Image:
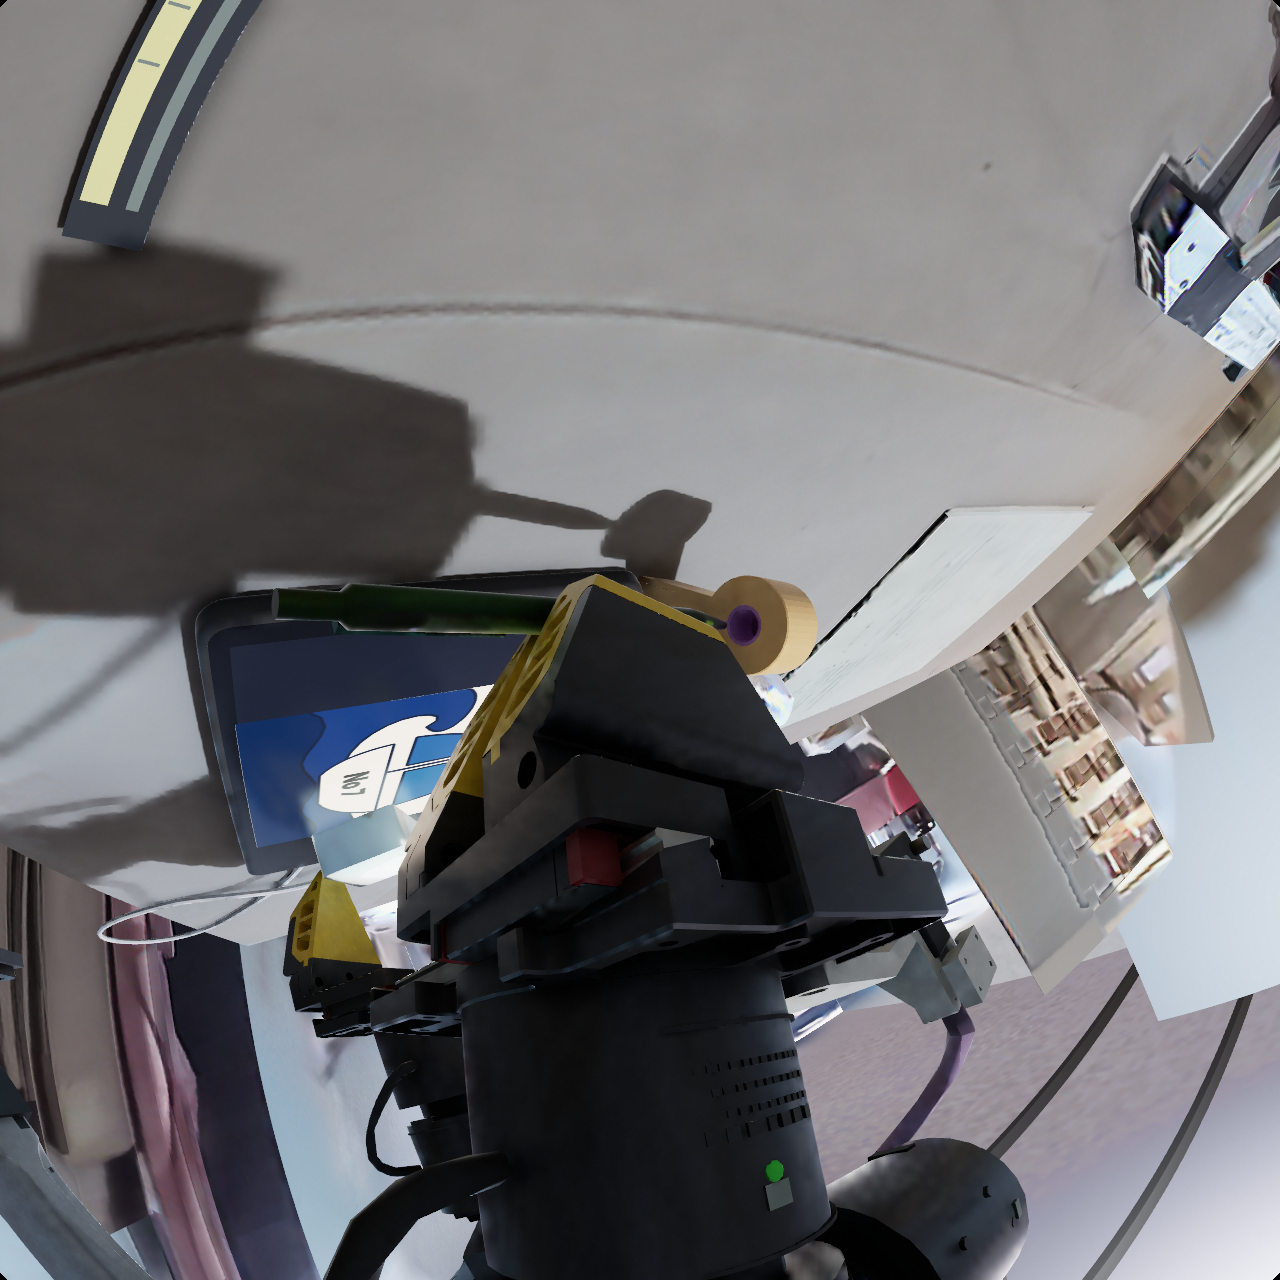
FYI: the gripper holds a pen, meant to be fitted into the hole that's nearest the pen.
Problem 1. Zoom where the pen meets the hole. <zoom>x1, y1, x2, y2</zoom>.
<zoom>700, 580, 800, 680</zoom>
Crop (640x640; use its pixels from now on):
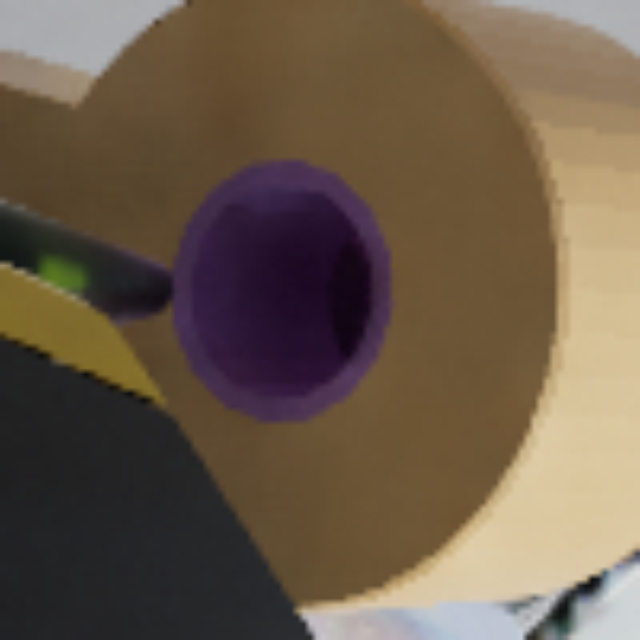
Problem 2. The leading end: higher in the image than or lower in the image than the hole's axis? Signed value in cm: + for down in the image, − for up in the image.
0.03
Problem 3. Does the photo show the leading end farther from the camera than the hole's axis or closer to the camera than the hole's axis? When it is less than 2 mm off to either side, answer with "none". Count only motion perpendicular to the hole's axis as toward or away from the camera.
Farther
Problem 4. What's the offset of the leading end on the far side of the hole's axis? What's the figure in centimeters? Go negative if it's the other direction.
0.37
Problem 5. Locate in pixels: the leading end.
(161, 289)
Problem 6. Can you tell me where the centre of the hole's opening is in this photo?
(280, 291)
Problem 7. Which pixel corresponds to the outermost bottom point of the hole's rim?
(273, 400)
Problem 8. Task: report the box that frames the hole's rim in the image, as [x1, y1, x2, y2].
[190, 184, 371, 398]
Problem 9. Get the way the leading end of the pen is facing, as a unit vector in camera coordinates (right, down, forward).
[0.67, 0.01, 0.74]
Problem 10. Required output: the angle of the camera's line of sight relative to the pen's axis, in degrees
34.3°
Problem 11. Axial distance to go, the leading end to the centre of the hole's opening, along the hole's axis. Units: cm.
0.61 cm
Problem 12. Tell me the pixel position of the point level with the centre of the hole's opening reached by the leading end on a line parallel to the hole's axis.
(223, 292)
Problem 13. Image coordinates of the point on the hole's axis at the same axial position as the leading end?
(219, 287)
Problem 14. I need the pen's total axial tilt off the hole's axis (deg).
0.6°
